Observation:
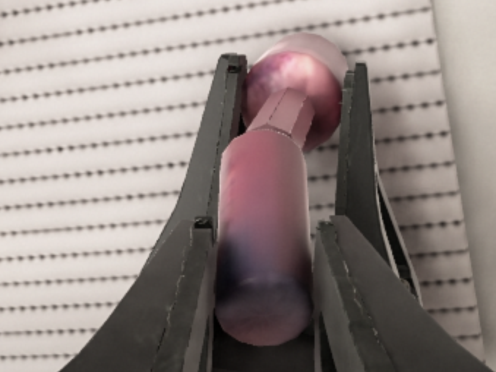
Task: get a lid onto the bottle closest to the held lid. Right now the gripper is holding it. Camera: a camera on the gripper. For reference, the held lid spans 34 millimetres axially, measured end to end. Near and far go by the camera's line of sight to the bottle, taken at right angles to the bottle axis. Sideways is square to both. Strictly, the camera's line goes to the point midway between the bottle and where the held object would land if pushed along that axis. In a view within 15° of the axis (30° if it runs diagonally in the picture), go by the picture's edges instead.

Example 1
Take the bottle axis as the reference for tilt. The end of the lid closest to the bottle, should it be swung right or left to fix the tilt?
It should be swung right.
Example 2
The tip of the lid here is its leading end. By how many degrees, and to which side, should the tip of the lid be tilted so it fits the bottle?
16° to the right
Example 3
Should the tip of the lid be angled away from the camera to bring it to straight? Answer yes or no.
yes
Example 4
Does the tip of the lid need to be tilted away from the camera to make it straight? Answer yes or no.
yes
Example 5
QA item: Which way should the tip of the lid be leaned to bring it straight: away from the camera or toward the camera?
The tip should be leaned 13° away from the camera.
